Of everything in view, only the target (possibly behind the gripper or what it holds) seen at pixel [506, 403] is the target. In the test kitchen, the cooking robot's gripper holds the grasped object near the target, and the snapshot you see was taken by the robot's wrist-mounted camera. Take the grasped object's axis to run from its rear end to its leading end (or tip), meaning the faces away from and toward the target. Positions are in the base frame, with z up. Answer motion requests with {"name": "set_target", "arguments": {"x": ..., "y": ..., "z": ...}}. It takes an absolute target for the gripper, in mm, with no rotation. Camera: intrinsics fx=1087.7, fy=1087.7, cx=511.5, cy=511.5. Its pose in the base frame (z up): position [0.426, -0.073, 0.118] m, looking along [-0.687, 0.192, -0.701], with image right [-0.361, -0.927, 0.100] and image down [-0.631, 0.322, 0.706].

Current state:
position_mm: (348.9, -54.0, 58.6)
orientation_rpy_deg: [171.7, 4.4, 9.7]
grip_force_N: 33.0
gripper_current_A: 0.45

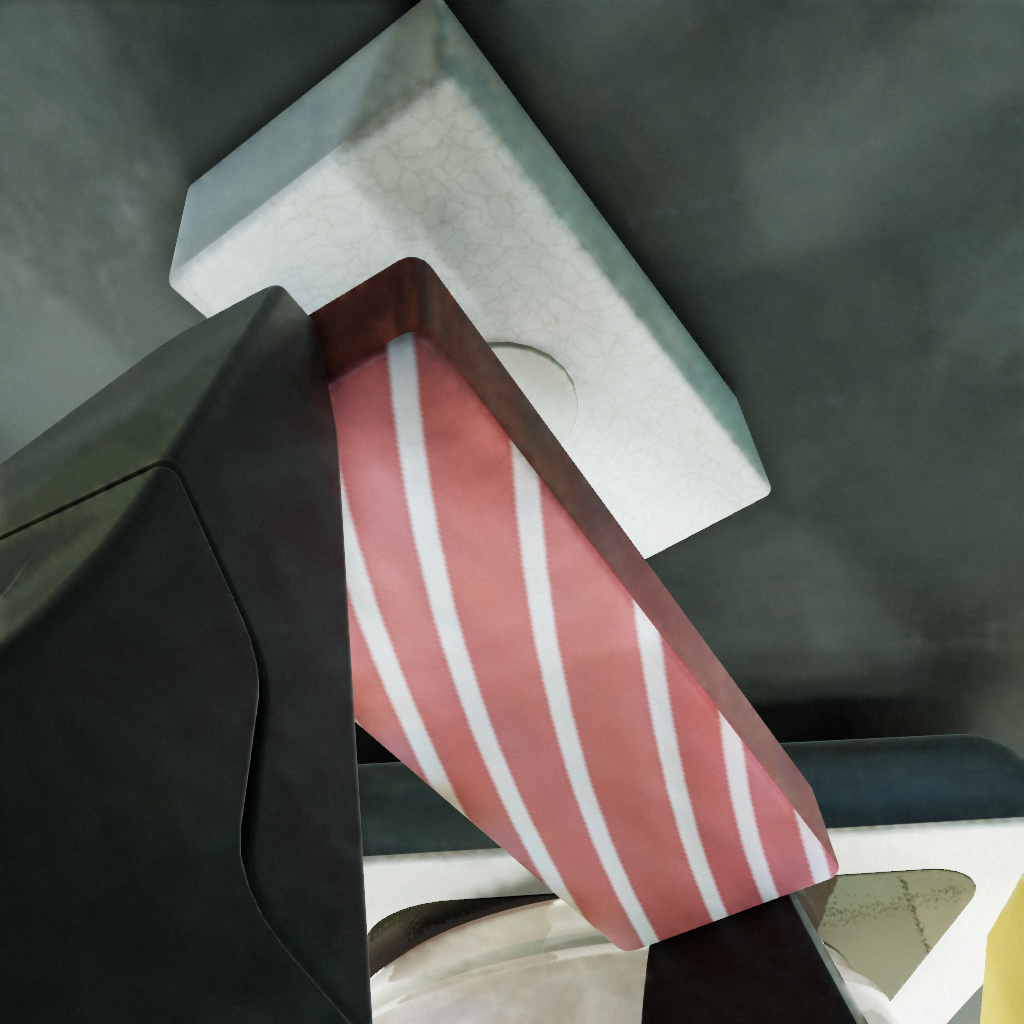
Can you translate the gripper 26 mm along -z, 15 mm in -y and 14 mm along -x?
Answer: {"name": "set_target", "arguments": {"x": 334.9, "y": -69.0, "z": 32.6}}
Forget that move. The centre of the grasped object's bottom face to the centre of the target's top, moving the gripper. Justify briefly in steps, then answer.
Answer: Now at (348.9, -54.0, 58.6)
Move by (-3.8, 0.7, -37.9)
x: 348.9 - 3.8 = 345.1
y: -54.0 + 0.7 = -53.3
z: 58.6 - 37.9 = 20.7
Answer: {"name": "set_target", "arguments": {"x": 345.1, "y": -53.3, "z": 20.7}}
